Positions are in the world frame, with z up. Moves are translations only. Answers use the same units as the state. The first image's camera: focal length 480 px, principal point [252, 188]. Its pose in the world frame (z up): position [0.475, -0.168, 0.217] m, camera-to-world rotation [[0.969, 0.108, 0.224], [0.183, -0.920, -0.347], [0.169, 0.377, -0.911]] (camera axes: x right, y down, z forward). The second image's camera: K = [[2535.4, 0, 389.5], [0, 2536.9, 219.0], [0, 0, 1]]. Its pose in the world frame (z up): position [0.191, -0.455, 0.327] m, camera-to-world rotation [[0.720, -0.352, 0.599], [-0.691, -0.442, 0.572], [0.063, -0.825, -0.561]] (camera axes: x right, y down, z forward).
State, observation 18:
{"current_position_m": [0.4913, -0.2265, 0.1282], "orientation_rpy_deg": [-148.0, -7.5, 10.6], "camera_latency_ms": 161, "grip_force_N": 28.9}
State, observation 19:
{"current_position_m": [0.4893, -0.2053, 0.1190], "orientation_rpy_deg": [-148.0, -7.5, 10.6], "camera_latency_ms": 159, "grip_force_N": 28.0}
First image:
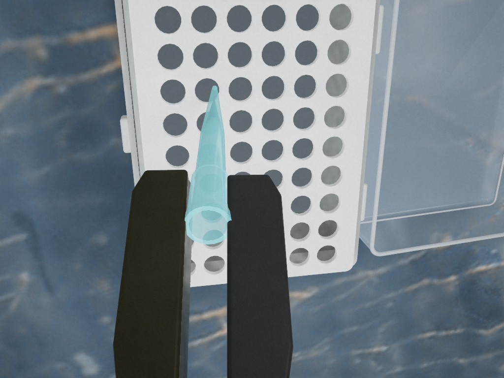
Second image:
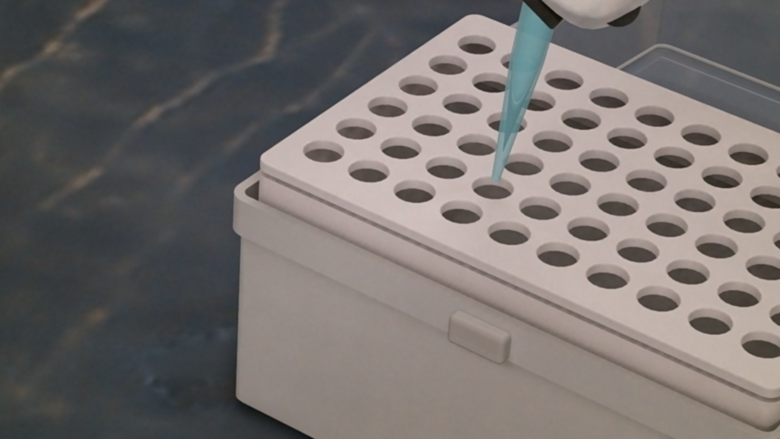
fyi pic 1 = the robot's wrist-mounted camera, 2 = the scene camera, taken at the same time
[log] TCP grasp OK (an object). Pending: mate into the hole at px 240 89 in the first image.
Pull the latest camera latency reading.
159 ms

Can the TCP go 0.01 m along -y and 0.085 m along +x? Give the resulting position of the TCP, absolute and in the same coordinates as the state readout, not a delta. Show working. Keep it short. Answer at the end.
Now at [0.4893, -0.2053, 0.1190]
Move by [0.0850, -0.0100, 0.0000]
x: 0.4893 + 0.0850 = 0.5743
y: -0.2053 - 0.0100 = -0.2153
z: 0.1190 + 0.0000 = 0.1190
=> [0.5743, -0.2153, 0.1190]

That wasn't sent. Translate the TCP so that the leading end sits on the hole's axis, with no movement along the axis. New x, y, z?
[0.4976, -0.2046, 0.1190]

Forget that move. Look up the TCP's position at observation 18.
[0.4913, -0.2265, 0.1282]

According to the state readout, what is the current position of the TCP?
[0.4893, -0.2053, 0.1190]
